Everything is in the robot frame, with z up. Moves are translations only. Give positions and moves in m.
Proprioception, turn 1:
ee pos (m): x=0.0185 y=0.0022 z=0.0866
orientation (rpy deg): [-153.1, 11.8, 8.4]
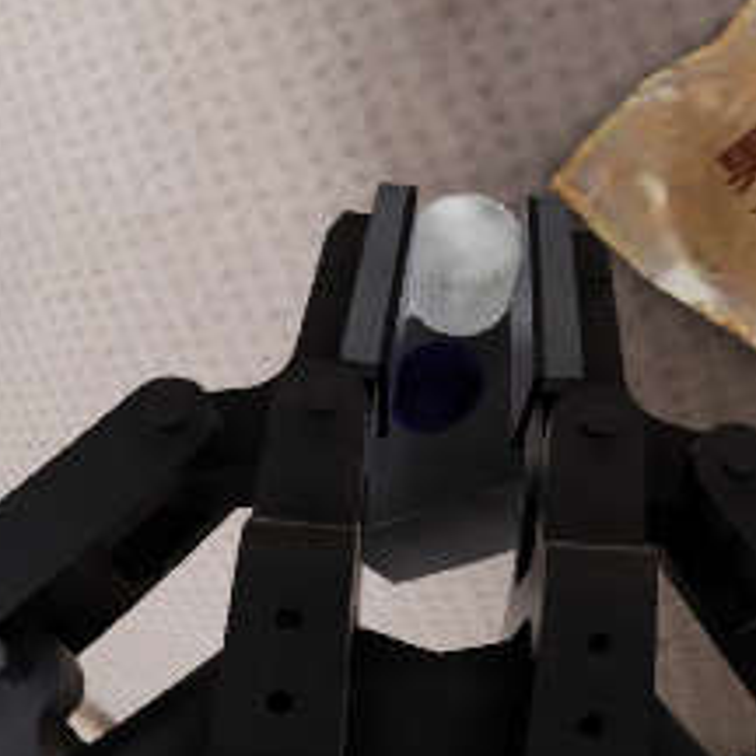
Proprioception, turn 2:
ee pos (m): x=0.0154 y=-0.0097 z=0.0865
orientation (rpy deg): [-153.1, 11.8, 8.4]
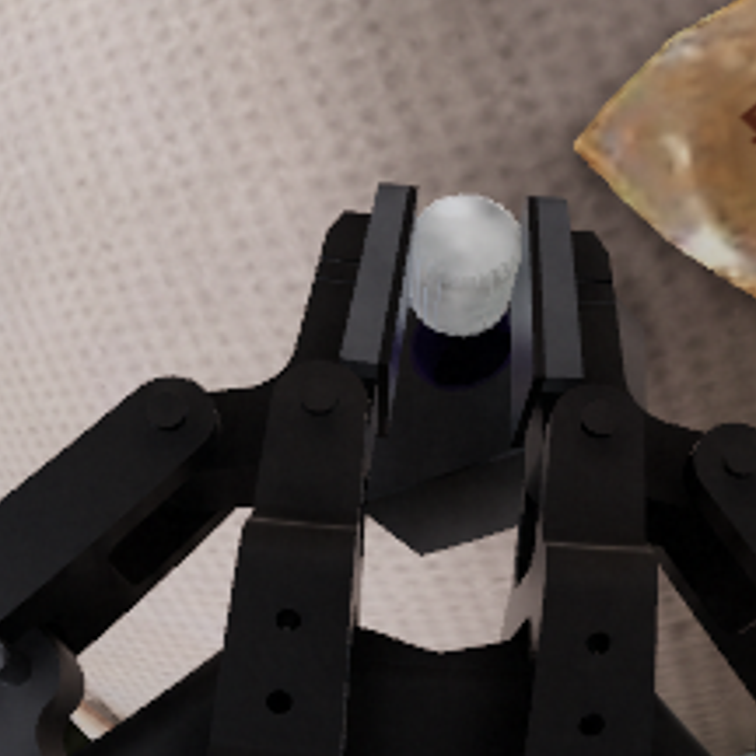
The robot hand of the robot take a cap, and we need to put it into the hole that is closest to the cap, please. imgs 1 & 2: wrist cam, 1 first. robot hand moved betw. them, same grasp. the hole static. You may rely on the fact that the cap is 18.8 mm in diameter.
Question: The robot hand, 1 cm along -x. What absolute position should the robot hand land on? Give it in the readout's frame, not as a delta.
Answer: x=0.0054 y=-0.0097 z=0.0865
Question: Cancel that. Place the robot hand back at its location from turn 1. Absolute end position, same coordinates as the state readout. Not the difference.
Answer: x=0.0185 y=0.0022 z=0.0866
